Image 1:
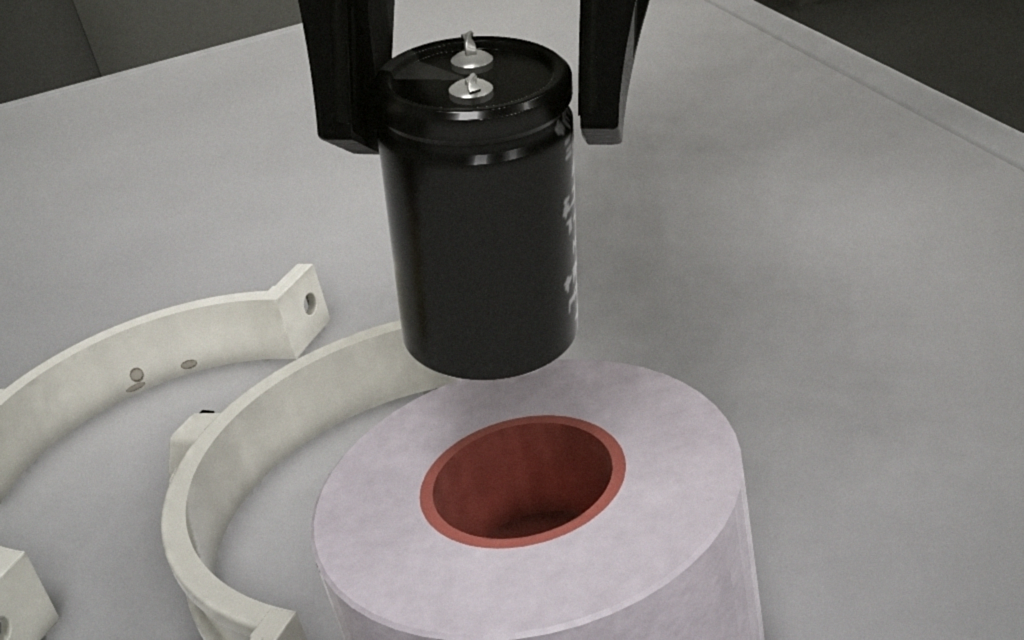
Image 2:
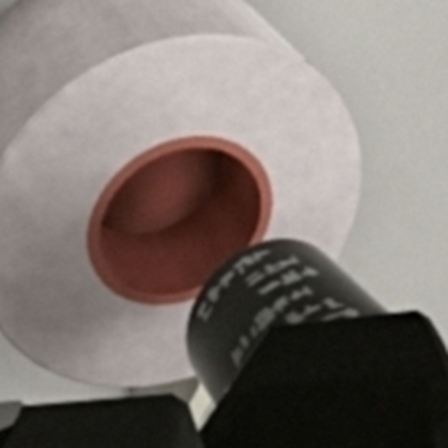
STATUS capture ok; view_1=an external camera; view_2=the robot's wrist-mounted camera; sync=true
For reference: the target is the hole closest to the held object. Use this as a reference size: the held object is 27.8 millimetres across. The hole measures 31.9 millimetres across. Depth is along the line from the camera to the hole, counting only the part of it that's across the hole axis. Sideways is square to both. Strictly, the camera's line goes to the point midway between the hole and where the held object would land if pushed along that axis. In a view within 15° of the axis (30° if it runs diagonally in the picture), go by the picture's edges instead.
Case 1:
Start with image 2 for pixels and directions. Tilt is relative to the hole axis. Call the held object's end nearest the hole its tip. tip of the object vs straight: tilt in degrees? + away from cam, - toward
+7.8°
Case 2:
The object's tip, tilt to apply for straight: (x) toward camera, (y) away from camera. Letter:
x
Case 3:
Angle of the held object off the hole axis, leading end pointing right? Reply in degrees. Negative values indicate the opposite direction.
-5.3
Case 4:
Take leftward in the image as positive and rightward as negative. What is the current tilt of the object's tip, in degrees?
5.3°
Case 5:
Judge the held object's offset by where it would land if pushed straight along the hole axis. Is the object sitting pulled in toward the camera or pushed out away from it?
Pulled in toward the camera, 0.7 mm.
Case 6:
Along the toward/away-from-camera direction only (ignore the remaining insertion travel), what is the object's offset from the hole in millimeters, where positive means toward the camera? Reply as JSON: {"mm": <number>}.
{"mm": 0.7}
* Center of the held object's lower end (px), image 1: (490, 332)
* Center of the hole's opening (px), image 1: (521, 477)
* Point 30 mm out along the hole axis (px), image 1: (486, 331)
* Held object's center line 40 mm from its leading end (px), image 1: (473, 99)
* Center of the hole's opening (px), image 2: (182, 222)
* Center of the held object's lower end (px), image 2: (265, 317)
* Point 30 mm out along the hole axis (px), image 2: (242, 325)
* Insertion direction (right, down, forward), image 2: [-0.37, -0.35, 0.86]
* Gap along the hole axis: 31.8 mm
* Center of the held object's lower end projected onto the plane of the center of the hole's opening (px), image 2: (198, 209)
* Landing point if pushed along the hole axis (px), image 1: (527, 489)
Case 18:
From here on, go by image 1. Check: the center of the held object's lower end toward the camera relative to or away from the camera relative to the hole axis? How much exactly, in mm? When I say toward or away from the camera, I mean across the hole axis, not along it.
Toward, 3.7 mm
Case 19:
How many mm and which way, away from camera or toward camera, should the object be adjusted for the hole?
3.7 mm away from the camera.
